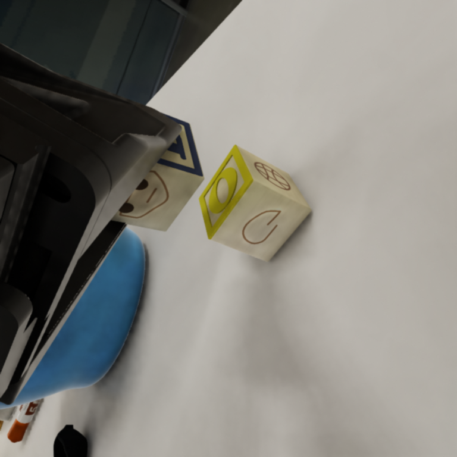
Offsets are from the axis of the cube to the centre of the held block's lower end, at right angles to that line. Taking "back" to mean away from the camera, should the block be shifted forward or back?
back
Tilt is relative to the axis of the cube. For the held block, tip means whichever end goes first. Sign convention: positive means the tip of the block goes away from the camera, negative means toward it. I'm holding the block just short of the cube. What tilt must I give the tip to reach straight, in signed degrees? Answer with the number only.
-7
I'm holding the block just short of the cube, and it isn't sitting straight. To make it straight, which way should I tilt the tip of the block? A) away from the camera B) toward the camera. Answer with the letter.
B
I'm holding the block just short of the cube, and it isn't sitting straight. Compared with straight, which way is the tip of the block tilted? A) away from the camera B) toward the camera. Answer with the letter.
A
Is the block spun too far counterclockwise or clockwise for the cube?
Clockwise
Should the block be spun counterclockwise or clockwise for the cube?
Counterclockwise
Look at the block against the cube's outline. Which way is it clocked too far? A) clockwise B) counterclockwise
A
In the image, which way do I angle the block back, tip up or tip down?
Tip down
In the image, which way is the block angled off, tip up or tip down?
Tip up
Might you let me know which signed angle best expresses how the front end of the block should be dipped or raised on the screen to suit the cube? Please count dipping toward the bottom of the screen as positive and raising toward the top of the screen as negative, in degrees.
+8°
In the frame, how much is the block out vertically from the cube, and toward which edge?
2.7 mm, toward the bottom edge
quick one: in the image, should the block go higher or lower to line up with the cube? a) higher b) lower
a
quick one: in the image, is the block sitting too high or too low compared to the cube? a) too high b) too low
b
